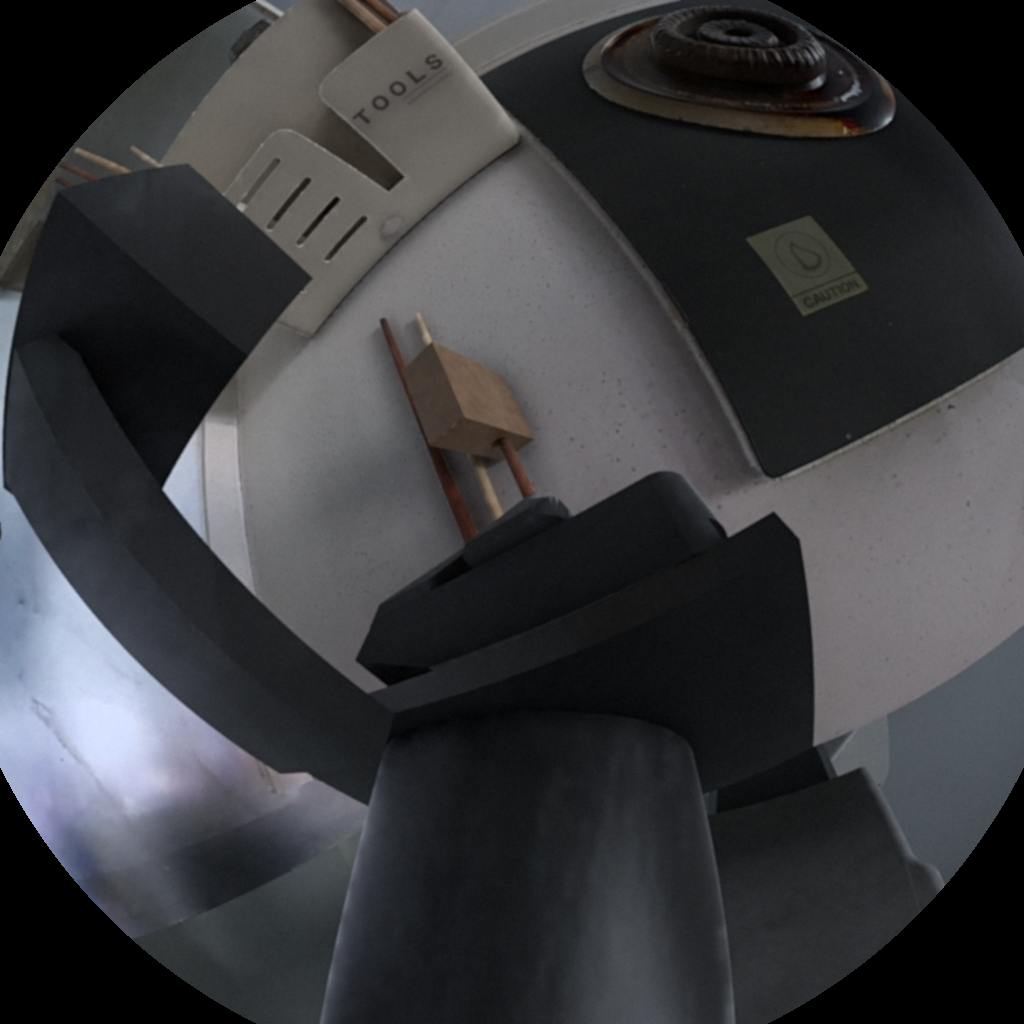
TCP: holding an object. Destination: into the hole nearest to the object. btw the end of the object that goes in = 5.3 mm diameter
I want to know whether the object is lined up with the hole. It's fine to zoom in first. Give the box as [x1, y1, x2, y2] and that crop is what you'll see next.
[460, 410, 560, 510]
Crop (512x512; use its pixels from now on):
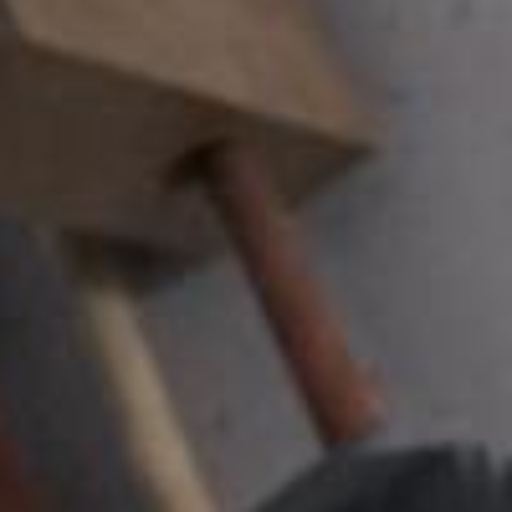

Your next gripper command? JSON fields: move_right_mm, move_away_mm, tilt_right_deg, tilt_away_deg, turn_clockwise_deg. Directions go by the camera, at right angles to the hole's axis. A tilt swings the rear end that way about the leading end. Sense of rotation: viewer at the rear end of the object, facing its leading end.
{"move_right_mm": -1.8, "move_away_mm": 1.7, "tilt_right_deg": 0, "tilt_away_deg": -1, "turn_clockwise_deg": 0}
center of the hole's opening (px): (200, 166)
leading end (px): (221, 156)
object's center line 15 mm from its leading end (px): (297, 319)
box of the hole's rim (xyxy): [157, 140, 242, 191]
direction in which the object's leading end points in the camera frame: [-0.40, -0.89, 0.24]
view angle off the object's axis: 66°
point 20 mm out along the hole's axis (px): (299, 382)
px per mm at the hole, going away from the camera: 5.1
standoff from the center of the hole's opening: 0.8 mm
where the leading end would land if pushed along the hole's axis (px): (217, 148)
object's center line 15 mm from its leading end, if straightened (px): (296, 318)
